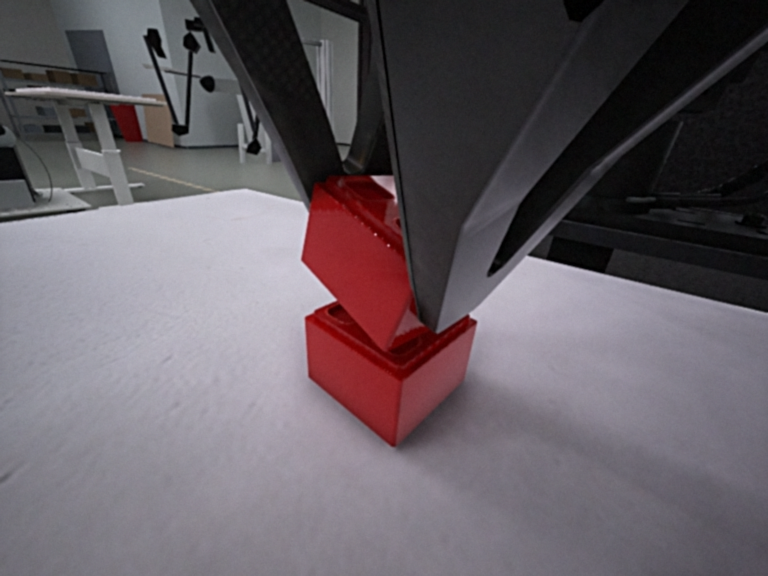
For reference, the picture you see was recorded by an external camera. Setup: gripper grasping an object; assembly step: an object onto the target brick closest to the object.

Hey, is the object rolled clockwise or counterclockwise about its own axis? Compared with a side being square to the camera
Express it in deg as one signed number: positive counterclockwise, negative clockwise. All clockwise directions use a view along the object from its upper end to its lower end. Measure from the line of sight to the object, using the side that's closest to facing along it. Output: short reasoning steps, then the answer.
Across its lower end, its midline runs from (351, 249) to (435, 327)
Square to the camera, that would run from (329, 261) to (449, 308)
So it's rolled about 35° clockwise
Answer: -35
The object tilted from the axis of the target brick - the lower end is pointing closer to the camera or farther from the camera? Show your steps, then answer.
If it were straight, the object would be seen about 63° from end-on
It's seen about 55° from end-on
Its upper end leans 63 - 55 = 8° closer to the camera, so its lower end points farther from the camera
Answer: farther
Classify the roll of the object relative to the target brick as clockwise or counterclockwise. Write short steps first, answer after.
Across its lower end, its midline runs from (351, 249) to (435, 327)
Matched to the target brick, that would run from (348, 249) to (438, 325)
So it's rolled about 4° clockwise
Answer: clockwise
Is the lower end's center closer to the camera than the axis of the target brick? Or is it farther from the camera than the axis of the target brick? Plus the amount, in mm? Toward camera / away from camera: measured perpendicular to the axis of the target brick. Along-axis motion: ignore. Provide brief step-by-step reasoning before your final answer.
Lower end at (389, 284), target brick at (393, 312)
Gap along the axis ≈ 6.7 mm
Pushed straight on, it lands at (387, 308)
Its miss has a component of 3.4 px farther from the camera
Scale that way ≈ 2.1 px/mm
Offset = 3.4 / 2.1 = 1.6 mm
Answer: farther, 1.6 mm
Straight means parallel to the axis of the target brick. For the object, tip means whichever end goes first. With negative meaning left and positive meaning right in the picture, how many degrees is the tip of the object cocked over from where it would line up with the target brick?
-14°
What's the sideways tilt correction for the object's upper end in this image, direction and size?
Left, 14°
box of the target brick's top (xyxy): [309, 276, 473, 368]
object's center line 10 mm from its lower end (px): (402, 250)
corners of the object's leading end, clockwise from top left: (299, 259), (392, 241), (473, 308), (384, 353)
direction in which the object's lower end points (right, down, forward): [-0.29, 0.76, 0.58]
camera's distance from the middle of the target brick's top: 8.0 cm
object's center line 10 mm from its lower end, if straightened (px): (392, 245)
